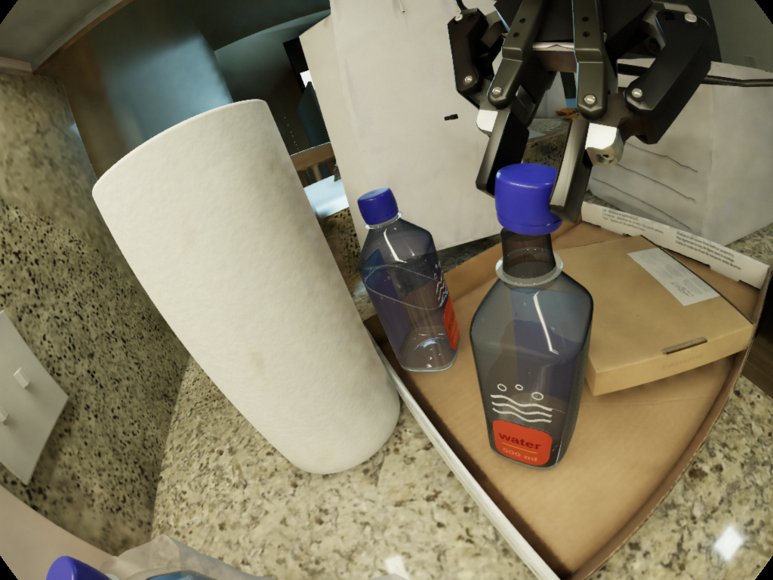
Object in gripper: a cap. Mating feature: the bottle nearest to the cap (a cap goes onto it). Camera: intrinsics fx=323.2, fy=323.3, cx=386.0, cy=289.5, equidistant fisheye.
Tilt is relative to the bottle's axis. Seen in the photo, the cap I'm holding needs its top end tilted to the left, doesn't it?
Yes
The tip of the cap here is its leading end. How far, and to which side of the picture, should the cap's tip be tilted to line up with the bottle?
9° to the right
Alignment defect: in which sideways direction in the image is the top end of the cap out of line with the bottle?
Right
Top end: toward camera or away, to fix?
away
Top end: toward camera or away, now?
toward
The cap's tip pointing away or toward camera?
away
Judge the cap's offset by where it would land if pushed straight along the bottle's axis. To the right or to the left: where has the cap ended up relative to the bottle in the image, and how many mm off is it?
To the right, 3 mm
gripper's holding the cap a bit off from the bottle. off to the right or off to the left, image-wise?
to the right
